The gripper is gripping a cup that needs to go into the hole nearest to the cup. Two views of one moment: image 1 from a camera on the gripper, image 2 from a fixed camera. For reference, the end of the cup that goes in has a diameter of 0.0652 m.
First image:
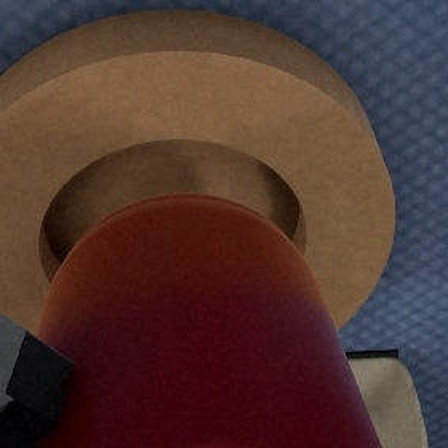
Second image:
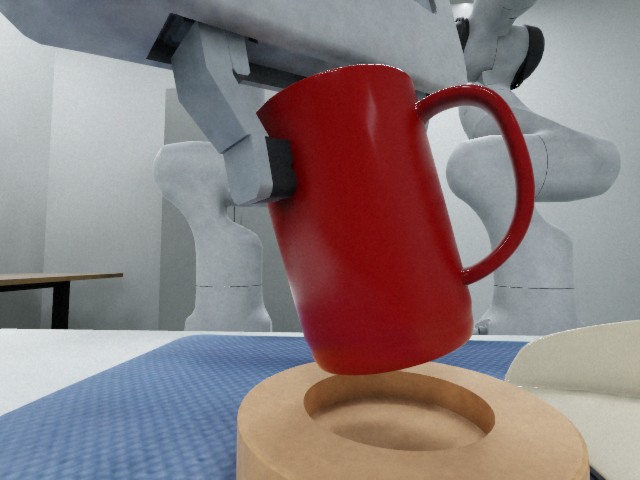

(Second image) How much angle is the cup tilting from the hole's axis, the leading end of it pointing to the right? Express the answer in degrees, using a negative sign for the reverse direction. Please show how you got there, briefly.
Leading end at [392, 343]
50 mm back along its center line: [358, 221]
If it were straight, that would be at [390, 217]
The difference has a component of 31.7 px to the left
At about 2.51 px/mm, that's 31.7 / 2.51 = 12.6 mm
Its tail end leans asin(12.6 / 50) = 15° that way, so its leading end points to the right
=> 15
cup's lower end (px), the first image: [183, 305]
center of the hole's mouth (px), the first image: [174, 248]
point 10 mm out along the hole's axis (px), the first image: [176, 275]
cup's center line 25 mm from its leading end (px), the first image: [186, 364]
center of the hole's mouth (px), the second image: [393, 399]
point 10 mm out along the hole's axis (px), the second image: [393, 373]
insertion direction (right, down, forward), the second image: [0.00, 1.00, -0.07]
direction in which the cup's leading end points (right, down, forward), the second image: [0.26, 0.96, -0.08]
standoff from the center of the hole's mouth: 20.8 mm
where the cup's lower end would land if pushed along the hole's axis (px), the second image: [392, 398]
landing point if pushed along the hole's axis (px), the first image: [179, 247]
